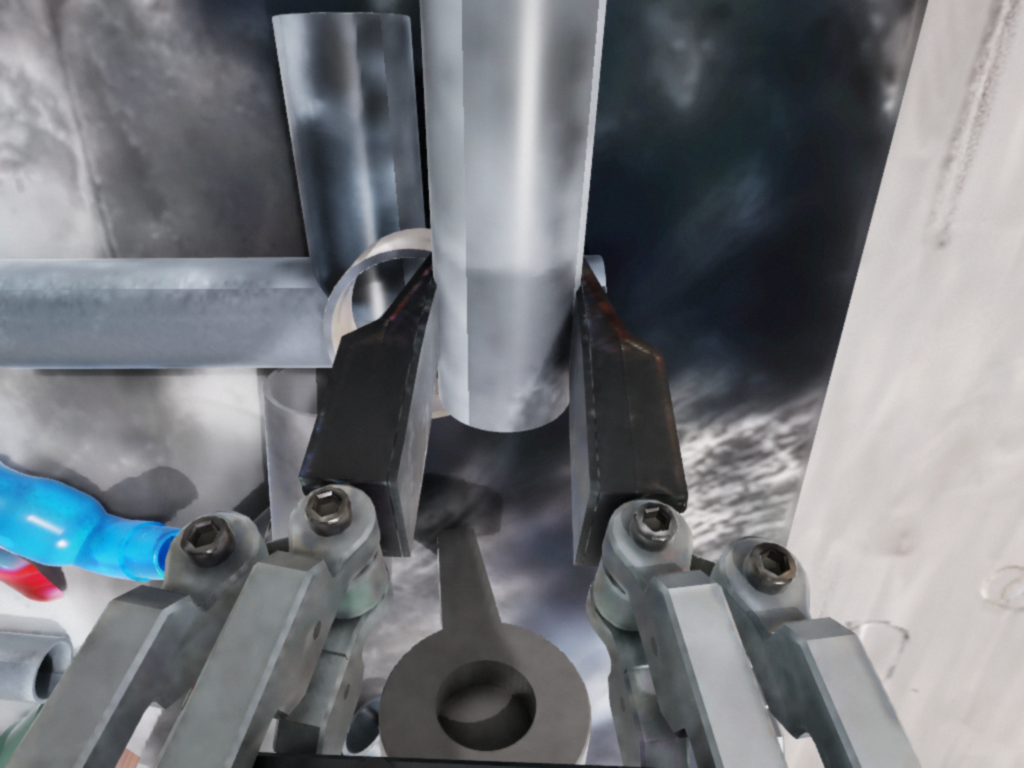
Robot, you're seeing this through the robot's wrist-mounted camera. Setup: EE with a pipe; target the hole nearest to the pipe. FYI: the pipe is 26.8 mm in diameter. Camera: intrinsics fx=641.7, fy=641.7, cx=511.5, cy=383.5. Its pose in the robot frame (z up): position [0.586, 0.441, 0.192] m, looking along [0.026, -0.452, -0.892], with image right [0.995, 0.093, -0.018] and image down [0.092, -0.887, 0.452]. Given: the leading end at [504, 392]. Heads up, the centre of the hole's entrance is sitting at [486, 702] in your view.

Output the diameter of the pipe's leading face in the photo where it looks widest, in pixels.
131 px
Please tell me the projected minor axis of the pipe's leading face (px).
75 px
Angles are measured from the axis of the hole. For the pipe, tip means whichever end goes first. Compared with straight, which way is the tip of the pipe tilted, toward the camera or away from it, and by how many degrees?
Away from the camera, 7.3°
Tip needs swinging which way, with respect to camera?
Toward the camera.
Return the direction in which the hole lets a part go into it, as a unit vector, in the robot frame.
[0.04, -1.00, 0.00]
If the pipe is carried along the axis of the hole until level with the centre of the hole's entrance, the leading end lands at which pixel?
[486, 708]
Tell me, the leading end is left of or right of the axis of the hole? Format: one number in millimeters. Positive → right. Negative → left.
+0.3
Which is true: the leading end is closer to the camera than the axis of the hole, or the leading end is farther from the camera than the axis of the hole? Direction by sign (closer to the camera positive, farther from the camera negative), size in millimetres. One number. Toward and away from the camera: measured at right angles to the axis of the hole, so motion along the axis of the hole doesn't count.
+1.8
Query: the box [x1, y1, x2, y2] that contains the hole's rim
[435, 660, 536, 751]
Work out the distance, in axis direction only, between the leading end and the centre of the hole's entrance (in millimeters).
98.1 mm
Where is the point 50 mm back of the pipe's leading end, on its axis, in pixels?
[510, 138]
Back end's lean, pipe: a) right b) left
b
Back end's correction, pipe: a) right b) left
a
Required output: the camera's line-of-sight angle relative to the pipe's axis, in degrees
55.0°
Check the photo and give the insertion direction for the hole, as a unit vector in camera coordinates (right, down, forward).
[-0.06, 0.89, 0.45]
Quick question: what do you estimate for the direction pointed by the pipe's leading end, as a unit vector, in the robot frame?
[0.07, -0.99, -0.13]
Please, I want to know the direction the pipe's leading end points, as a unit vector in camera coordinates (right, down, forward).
[-0.02, 0.83, 0.56]
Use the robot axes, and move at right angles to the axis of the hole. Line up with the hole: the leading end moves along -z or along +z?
-z
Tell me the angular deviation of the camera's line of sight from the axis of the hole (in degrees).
36.6°
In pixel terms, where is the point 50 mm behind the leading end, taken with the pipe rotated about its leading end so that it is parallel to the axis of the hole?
[519, 132]
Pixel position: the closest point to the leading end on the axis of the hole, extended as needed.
[503, 388]
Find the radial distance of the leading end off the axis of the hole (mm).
1.8 mm
